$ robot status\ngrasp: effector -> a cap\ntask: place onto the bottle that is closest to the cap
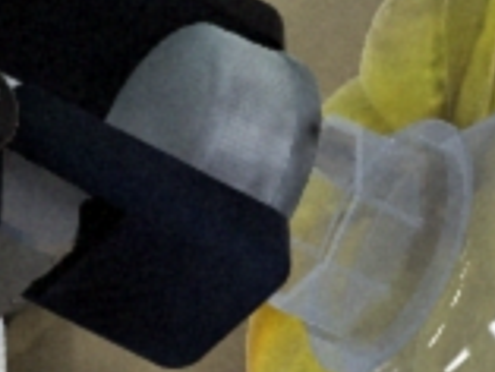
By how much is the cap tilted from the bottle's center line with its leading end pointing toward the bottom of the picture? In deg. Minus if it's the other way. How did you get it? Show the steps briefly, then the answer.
Leading end at (244, 180)
10 mm back along its center line: (169, 144)
If it were straight, that would be at (167, 145)
The difference has a component of 1.8 px toward the top of the picture
At about 9.2 px/mm, that's 1.8 / 9.2 = 0.2 mm
Its rear end leans asin(0.2 / 10) = 1° that way, so its leading end points toward the bottom of the picture
So: +1
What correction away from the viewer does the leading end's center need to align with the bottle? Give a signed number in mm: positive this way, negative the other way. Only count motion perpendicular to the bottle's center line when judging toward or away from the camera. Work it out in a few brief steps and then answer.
Leading end at (244, 180), bottle at (305, 209)
Gap along the axis ≈ 7.9 mm
Pushed straight on, it lands at (303, 207)
Its miss has a component of 2.7 px away from the viewer
Scale that way ≈ 3.89 px/mm
Offset = 2.7 / 3.89 = 0.7 mm
So: -0.7
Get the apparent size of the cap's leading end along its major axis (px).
263
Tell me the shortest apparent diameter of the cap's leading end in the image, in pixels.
117
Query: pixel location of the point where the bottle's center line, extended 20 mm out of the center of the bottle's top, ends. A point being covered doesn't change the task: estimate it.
(153, 141)
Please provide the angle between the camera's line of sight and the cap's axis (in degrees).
64
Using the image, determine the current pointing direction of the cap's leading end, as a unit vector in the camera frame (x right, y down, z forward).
[0.82, 0.37, 0.44]
